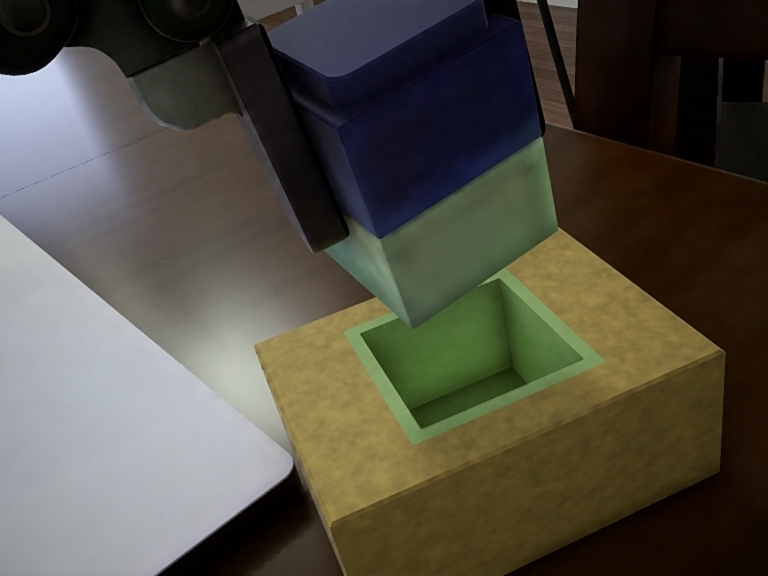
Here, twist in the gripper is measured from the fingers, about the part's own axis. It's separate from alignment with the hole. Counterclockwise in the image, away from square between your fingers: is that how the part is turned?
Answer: Yes

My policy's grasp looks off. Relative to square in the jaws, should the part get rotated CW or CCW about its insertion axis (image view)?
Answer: CW

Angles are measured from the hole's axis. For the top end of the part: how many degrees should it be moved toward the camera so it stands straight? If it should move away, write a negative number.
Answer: -7.6°

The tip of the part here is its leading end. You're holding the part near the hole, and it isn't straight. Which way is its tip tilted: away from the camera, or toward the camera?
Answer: away

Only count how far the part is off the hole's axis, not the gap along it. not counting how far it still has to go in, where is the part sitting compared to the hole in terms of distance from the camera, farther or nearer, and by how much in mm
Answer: farther, 1.3 mm

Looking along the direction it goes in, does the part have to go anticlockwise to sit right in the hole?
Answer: No

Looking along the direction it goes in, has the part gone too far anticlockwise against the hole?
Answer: Yes

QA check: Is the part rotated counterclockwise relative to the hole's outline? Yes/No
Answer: Yes

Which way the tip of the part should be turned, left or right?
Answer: It should be turned to the left.

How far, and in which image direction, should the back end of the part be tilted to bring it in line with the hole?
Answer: 5.0° to the right

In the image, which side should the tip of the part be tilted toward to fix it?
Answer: Left

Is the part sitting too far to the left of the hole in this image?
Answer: Yes
